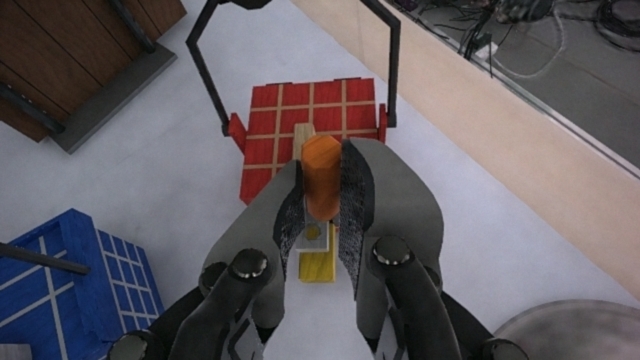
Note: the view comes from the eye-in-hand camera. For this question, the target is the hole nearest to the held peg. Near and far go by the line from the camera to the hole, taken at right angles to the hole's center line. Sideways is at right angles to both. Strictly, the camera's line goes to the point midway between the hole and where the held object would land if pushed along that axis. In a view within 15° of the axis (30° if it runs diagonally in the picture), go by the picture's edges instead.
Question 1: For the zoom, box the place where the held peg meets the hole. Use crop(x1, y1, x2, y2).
crop(290, 180, 390, 280)
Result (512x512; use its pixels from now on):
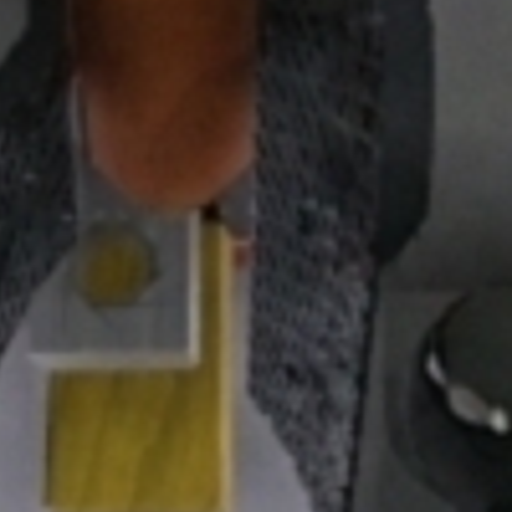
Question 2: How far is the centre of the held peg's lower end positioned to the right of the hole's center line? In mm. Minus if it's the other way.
+7.8
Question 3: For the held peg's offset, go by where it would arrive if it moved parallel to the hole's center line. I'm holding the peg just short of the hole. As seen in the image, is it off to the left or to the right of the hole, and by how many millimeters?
To the right, 7.8 mm
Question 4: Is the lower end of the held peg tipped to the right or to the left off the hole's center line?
Left
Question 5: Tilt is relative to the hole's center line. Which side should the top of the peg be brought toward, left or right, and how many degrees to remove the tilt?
Left, 7°
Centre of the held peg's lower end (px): (174, 203)
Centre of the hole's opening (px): (110, 263)
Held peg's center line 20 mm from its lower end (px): (170, 111)
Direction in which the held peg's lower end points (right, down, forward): [0.02, 0.47, 0.88]
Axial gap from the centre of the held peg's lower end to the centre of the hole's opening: 16.6 mm
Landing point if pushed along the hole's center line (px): (194, 256)
